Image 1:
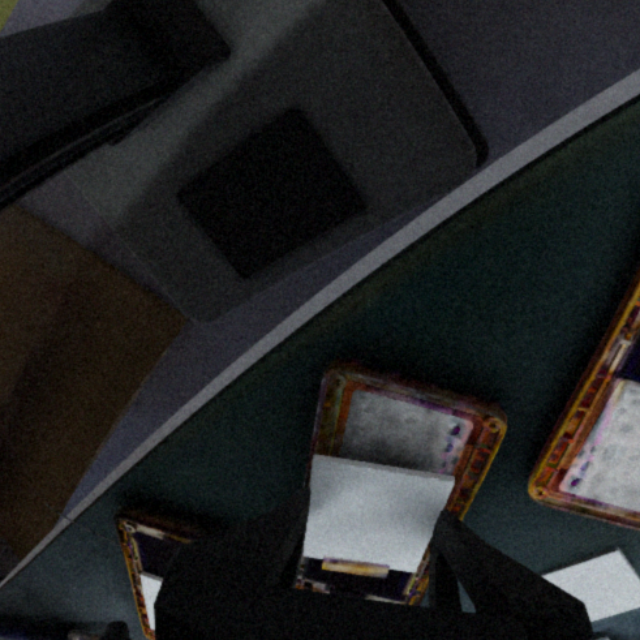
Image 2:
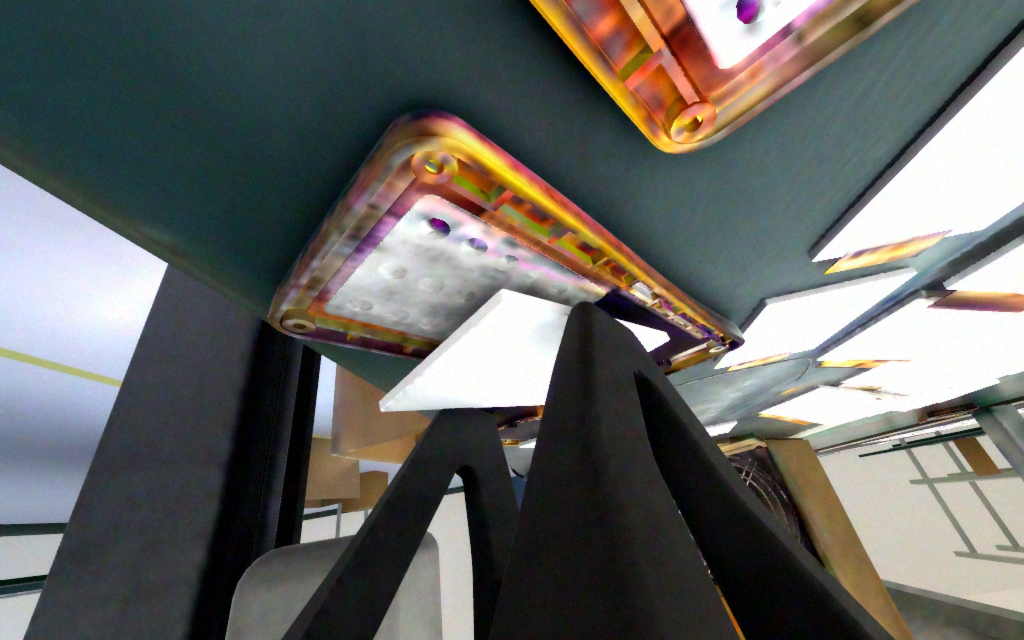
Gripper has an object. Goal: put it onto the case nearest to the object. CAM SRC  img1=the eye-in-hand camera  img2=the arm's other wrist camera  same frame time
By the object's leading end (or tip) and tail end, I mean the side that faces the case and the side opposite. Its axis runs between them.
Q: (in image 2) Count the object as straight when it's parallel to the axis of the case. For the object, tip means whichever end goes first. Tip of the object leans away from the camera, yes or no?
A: No

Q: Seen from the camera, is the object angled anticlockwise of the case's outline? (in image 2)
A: Yes

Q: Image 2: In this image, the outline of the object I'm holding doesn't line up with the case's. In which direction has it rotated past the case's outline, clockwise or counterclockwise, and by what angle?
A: Counterclockwise, 1.8°.

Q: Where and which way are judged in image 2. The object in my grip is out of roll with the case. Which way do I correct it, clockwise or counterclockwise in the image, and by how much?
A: Clockwise, by 1.8°.

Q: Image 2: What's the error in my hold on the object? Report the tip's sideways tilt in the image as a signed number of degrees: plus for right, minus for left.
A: -8.3°

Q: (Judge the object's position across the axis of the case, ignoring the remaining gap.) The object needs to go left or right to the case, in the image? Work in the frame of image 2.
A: Right

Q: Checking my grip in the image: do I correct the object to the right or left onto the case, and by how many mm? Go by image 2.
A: Right, 8 mm

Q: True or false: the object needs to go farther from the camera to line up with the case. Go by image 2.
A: True
